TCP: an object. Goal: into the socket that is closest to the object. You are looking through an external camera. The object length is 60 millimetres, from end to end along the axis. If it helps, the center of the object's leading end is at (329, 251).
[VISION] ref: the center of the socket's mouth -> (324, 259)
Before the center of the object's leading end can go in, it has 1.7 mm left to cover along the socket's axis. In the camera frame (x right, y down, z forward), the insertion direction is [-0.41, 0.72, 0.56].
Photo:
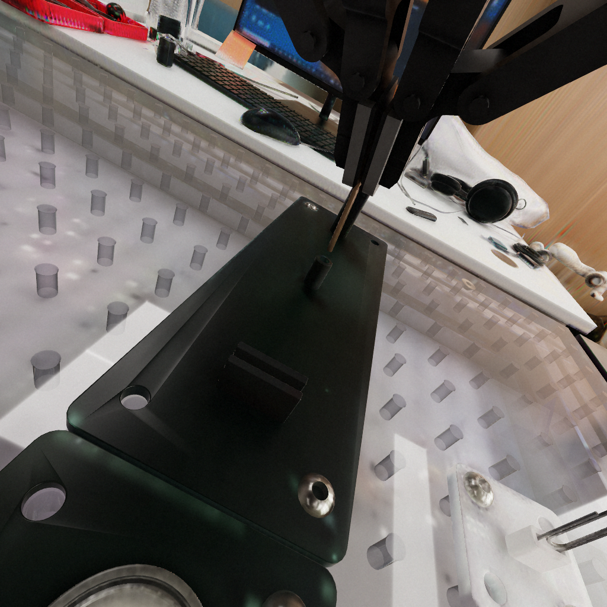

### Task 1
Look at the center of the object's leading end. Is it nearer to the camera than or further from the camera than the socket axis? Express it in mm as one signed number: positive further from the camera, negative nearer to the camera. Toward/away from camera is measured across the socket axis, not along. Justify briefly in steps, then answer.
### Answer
Lower end at (329, 251), socket at (324, 259)
Gap along the axis ≈ 1.7 mm
Pushed straight in, it lands at (327, 254)
Its miss has a component of 6.3 px further from the camera
Scale that way ≈ 0.98 px/mm
Offset = 6.3 / 0.98 = 6.4 mm
So: 6.4
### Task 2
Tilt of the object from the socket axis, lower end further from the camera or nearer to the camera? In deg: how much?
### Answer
nearer, 14°
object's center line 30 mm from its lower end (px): (357, 185)
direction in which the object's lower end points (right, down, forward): [-0.38, 0.86, 0.35]
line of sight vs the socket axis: 64°
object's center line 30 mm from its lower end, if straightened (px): (362, 190)
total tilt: 15°
